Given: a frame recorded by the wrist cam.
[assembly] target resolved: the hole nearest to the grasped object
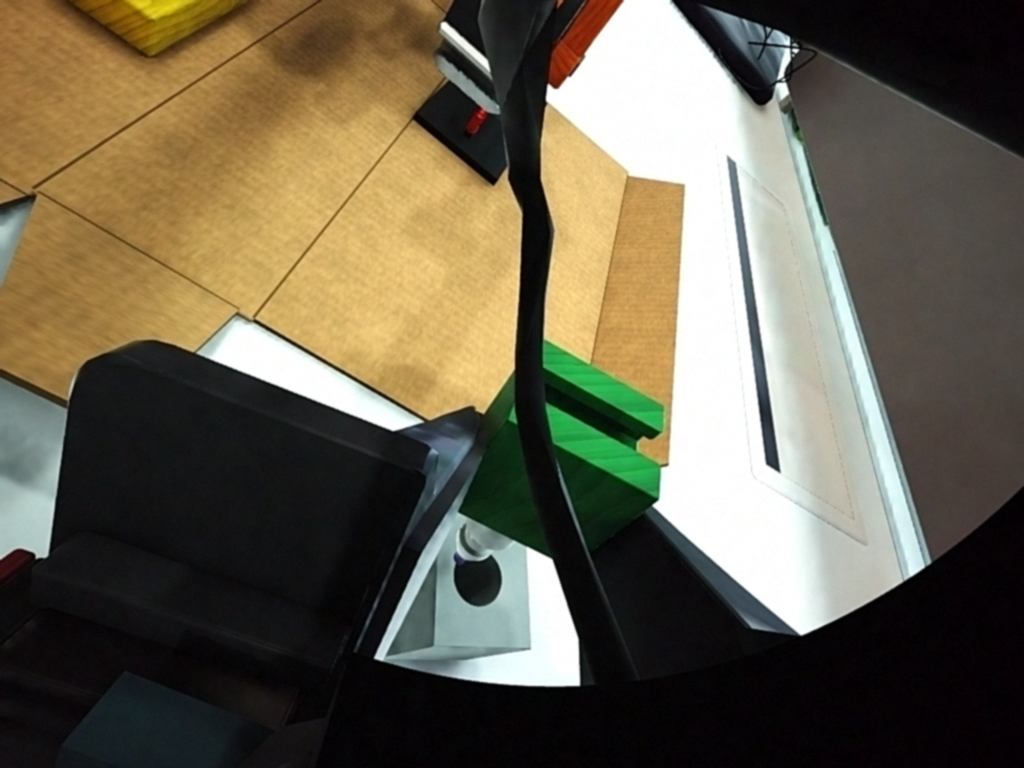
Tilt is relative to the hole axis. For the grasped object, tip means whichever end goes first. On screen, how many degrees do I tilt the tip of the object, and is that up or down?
12°, up
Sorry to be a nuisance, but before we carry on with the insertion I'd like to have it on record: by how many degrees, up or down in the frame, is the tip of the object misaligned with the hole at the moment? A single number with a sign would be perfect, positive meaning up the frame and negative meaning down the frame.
-12°
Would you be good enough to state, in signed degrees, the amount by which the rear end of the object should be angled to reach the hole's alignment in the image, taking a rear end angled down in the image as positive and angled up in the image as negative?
+12°
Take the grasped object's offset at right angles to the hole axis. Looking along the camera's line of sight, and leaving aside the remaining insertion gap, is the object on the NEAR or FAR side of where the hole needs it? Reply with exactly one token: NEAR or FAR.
NEAR
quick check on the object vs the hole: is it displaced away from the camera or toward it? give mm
toward the camera, 6.4 mm
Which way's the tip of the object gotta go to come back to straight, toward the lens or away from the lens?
Toward
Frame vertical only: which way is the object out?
Toward the top
